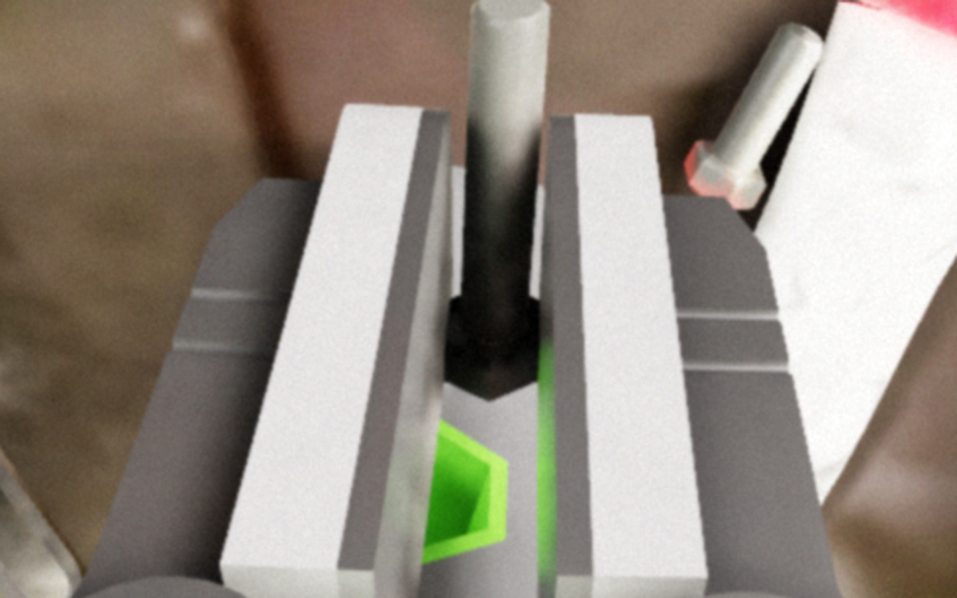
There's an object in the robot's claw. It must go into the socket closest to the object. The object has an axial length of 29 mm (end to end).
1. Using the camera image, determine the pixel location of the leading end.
[491, 363]

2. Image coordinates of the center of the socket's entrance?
[421, 484]

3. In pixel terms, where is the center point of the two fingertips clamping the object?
[492, 279]

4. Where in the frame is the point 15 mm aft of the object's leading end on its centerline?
[497, 199]

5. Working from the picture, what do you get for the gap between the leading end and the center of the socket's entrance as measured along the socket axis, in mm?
14.5

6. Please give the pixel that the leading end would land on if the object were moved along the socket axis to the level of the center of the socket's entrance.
[448, 490]

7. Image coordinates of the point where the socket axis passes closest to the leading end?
[462, 357]

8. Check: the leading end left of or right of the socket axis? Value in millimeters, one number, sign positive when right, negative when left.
2.2

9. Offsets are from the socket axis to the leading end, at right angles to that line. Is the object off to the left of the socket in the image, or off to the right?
It's off to the right.

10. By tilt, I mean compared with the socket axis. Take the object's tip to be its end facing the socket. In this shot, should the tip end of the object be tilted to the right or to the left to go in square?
It should be tilted to the left.

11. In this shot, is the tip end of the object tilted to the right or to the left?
It's tilted to the right.

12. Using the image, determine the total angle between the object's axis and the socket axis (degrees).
12.7
